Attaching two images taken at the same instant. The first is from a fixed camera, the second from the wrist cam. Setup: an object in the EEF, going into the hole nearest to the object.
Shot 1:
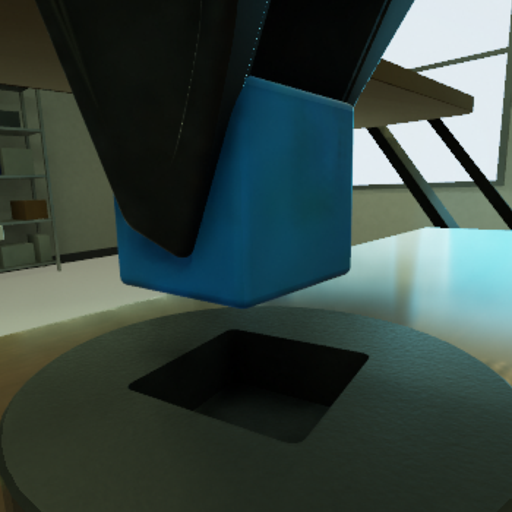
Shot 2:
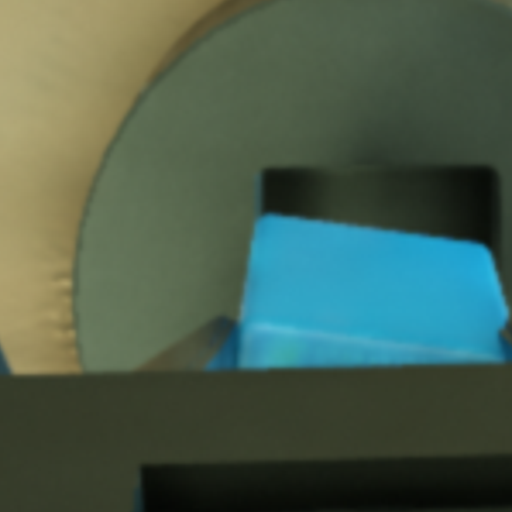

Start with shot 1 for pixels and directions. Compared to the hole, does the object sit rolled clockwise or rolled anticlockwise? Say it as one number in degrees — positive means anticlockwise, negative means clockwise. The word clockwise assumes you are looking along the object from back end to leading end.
-9

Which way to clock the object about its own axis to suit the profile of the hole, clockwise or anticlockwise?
anticlockwise

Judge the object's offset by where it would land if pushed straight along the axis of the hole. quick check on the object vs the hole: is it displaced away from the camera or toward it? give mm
toward the camera, 2 mm

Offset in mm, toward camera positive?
2 mm

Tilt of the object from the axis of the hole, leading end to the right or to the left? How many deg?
0 degrees
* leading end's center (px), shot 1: (237, 279)
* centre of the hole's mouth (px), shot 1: (255, 369)
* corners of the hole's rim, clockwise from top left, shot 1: (122, 387), (231, 328), (372, 354), (298, 447)
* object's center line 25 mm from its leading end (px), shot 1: (232, 128)
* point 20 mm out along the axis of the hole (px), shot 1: (252, 263)
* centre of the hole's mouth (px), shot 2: (377, 288)
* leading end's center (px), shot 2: (357, 341)
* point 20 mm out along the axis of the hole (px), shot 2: (380, 363)
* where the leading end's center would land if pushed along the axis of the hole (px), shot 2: (357, 277)
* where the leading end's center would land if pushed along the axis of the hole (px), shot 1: (240, 374)

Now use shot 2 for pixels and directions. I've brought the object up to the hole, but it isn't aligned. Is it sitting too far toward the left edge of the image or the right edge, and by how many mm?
The left edge, 3 mm

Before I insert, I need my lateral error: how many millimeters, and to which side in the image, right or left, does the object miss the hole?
3 mm, left

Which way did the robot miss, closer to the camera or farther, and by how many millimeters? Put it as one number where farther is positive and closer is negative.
-1 mm

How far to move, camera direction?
1 mm away from the camera.
